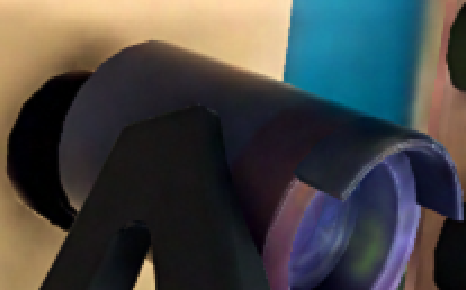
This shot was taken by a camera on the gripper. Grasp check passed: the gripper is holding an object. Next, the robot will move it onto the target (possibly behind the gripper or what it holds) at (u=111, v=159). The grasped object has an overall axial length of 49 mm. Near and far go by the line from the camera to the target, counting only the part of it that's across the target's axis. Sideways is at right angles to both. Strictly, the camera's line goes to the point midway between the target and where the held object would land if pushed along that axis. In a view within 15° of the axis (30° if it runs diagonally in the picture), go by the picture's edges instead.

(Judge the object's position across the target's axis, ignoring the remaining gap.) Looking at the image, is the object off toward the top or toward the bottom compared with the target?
It's off toward the top of the image.
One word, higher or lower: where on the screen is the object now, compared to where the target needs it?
higher
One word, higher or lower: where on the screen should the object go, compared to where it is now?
lower
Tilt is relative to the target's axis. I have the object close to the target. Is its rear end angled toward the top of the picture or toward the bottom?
Bottom
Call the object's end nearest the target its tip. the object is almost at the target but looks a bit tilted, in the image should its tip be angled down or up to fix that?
its tip should be angled down.
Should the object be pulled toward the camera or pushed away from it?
pulled
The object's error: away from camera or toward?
Away from the camera.
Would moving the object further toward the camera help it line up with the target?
Yes
